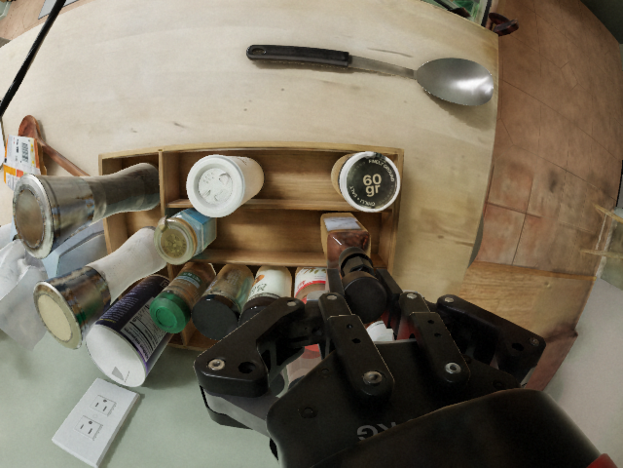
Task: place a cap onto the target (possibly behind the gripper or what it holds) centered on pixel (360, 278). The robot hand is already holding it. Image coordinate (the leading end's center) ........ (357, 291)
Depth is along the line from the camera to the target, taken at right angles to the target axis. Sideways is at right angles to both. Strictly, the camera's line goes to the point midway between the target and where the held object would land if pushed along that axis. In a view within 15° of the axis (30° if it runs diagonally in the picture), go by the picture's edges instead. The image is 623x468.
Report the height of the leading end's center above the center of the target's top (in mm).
26 mm
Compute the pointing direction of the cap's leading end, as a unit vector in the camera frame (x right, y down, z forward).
[-0.03, -0.04, 1.00]
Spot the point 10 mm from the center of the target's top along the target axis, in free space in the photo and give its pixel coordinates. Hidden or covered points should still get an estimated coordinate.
(363, 284)
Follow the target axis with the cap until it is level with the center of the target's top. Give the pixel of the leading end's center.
(350, 274)
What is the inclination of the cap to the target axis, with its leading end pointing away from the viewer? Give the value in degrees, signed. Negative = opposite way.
12
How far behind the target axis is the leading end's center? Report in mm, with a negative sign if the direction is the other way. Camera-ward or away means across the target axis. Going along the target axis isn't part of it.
-6
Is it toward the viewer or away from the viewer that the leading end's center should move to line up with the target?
Away
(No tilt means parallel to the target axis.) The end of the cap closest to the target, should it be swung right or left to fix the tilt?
It should be swung right.
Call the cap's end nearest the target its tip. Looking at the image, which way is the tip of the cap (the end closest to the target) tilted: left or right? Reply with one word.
left
